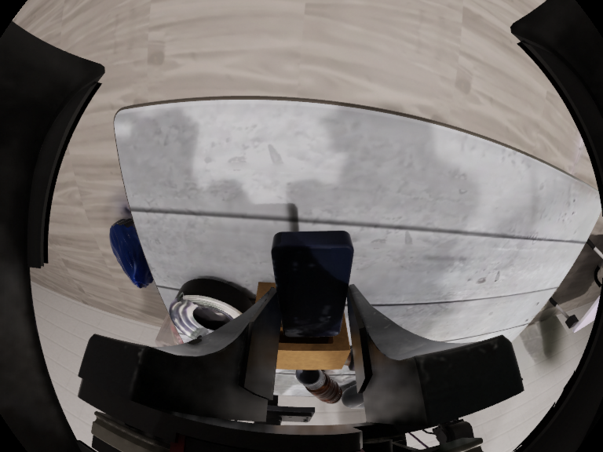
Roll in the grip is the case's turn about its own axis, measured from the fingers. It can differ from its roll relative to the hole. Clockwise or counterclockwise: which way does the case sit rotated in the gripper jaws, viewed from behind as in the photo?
Counterclockwise
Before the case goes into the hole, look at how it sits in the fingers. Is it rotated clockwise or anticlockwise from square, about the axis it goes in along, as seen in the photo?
It's rotated anticlockwise from square.
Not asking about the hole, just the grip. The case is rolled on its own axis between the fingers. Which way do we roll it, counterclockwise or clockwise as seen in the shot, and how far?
Clockwise, 2°
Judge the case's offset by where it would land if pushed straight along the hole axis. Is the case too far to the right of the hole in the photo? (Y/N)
Y
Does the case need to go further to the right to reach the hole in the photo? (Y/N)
N
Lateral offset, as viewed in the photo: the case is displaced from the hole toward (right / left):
Right
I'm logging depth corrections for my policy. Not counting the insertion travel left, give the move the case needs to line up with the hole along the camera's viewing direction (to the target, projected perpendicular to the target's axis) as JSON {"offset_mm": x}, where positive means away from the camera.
{"offset_mm": -3.0}
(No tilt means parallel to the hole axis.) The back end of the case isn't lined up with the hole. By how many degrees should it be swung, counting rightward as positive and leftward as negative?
+5°
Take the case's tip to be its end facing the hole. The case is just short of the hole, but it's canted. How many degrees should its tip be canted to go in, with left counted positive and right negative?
+5°
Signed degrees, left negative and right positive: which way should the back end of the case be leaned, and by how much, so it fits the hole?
+5°
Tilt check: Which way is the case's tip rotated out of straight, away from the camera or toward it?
The tip is rotated 4° away from the camera.
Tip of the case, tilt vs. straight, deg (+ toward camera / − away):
-4°
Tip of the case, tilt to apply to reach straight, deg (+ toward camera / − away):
4°
